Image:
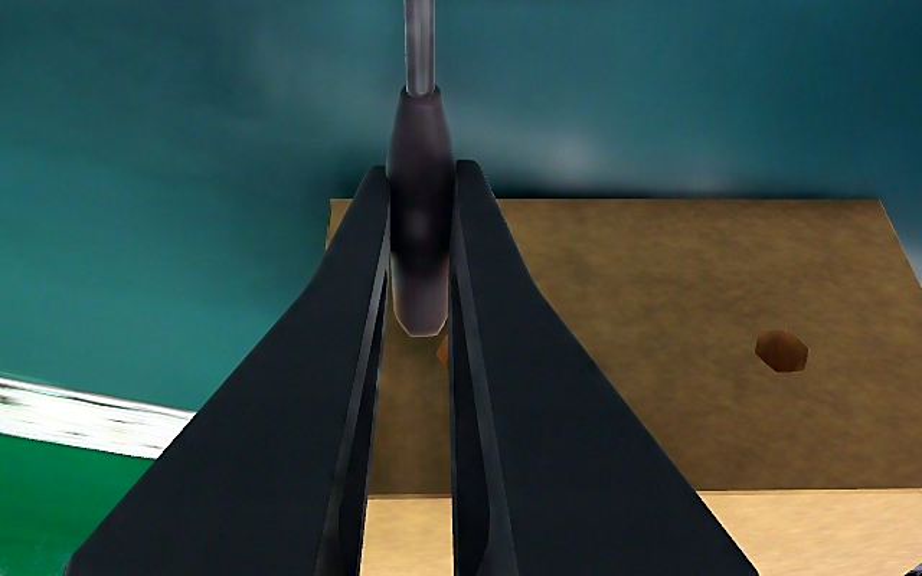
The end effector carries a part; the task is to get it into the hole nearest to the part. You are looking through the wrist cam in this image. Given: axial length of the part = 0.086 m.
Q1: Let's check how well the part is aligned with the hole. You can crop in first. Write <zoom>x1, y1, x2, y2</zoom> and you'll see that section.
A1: <zoom>250, 160, 530, 440</zoom>
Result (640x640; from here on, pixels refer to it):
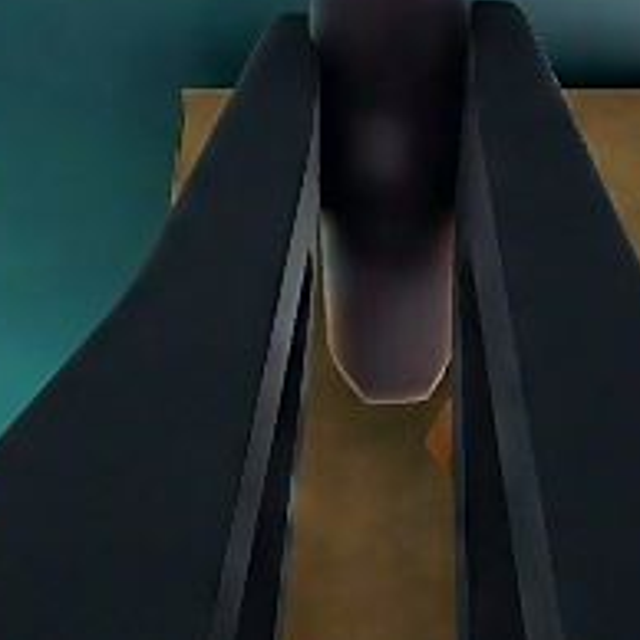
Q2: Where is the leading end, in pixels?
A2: (393, 367)
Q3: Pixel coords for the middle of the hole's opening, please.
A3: (489, 438)
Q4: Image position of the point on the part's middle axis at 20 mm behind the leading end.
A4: (392, 207)
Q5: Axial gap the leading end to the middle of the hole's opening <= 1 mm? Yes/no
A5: No
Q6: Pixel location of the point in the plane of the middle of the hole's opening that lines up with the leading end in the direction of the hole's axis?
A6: (394, 442)
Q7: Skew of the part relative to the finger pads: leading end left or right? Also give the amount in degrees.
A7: Right, 2 degrees
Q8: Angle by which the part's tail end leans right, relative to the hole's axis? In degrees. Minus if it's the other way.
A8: 0
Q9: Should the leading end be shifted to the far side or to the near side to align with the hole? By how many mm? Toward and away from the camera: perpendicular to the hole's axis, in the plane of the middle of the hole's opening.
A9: 0 mm
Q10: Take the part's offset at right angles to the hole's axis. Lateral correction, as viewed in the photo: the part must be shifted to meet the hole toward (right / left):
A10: Right
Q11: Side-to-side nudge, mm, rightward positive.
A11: 8 mm
